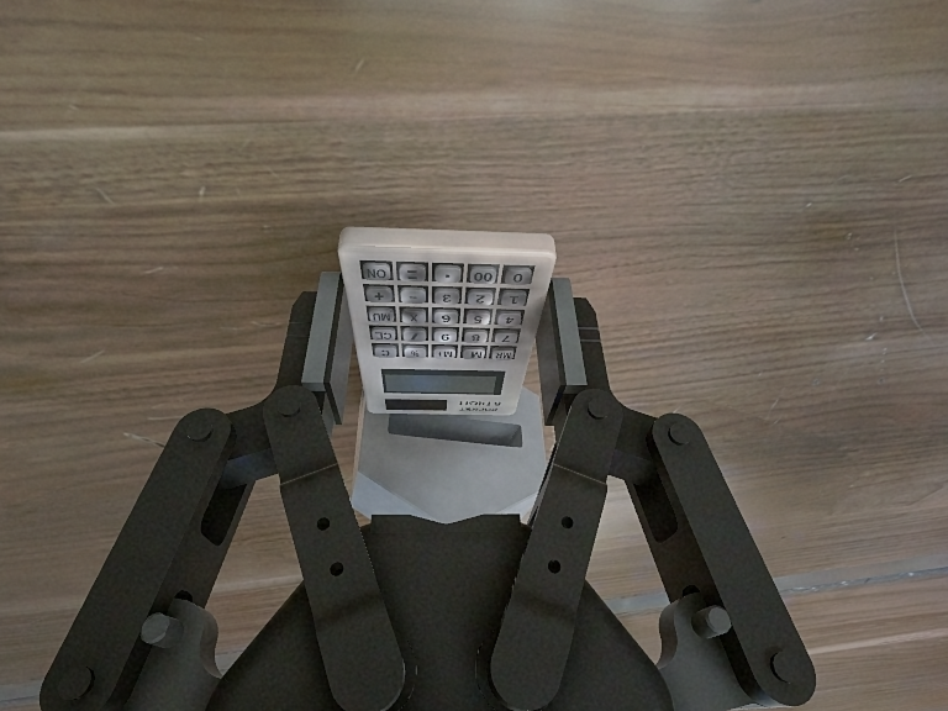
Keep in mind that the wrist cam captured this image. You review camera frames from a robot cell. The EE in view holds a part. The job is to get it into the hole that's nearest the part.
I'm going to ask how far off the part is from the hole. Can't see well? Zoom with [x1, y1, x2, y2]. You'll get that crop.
[160, 190, 550, 580]
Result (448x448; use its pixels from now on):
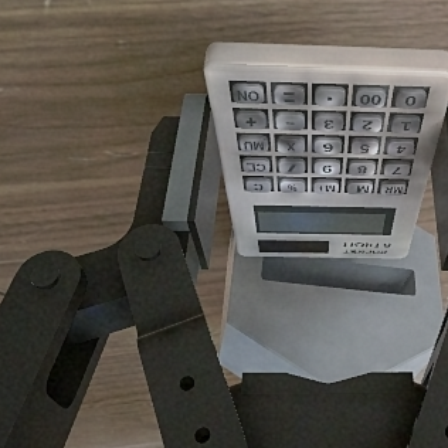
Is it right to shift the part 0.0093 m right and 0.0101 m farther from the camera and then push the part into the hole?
No. Swing the part's rear end 9° right and 7° farther from the camera, pivoting on its leading end. Then make that move, and guide it straight in.
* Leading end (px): (323, 248)
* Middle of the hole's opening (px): (340, 274)
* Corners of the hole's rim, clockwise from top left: (263, 252), (414, 269), (416, 296), (260, 280)
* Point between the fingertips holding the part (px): (328, 129)
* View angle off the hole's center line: 32°
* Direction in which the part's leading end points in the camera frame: [-0.07, 0.56, 0.83]
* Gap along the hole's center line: 0.0270 m
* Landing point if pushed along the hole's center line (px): (307, 286)
